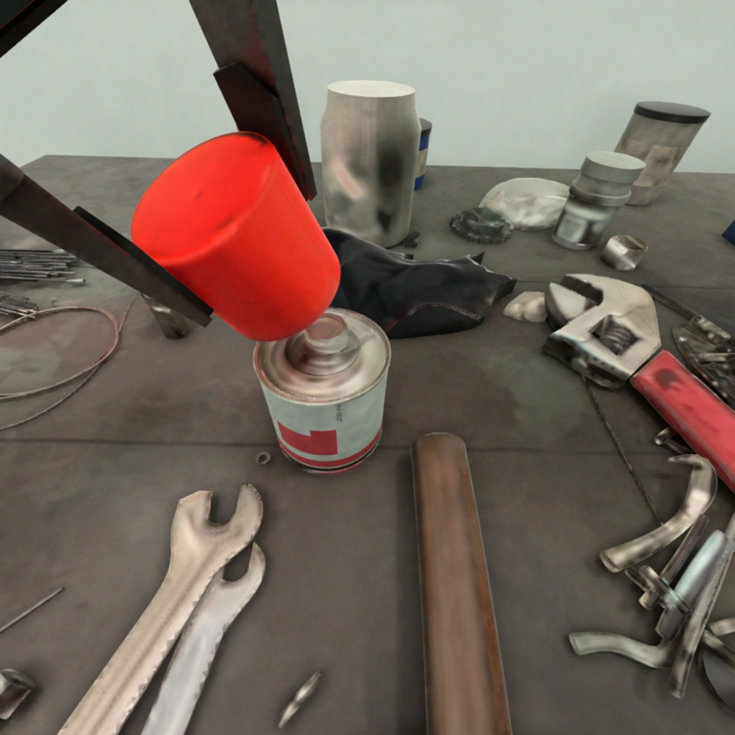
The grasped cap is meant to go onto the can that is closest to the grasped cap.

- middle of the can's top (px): [325, 325]
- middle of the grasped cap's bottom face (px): [281, 286]
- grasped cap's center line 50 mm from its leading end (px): [202, 192]
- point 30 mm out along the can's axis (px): [321, 272]
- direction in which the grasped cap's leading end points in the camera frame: [0.29, 0.39, 0.87]
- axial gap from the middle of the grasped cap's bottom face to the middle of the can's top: 23.4 mm
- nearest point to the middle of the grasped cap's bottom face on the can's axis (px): [322, 285]
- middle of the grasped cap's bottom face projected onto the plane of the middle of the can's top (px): [289, 325]
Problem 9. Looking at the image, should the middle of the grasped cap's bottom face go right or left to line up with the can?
right
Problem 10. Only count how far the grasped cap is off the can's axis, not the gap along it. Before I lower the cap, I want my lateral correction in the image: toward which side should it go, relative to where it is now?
The right.
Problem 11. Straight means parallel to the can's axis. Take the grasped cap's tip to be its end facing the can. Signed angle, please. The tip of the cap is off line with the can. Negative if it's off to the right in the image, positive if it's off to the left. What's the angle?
-22°
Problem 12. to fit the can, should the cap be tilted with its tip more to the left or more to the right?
left
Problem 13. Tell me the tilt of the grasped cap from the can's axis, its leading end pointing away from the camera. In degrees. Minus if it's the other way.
14
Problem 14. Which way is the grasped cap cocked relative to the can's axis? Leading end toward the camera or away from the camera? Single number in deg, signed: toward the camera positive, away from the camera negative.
-14
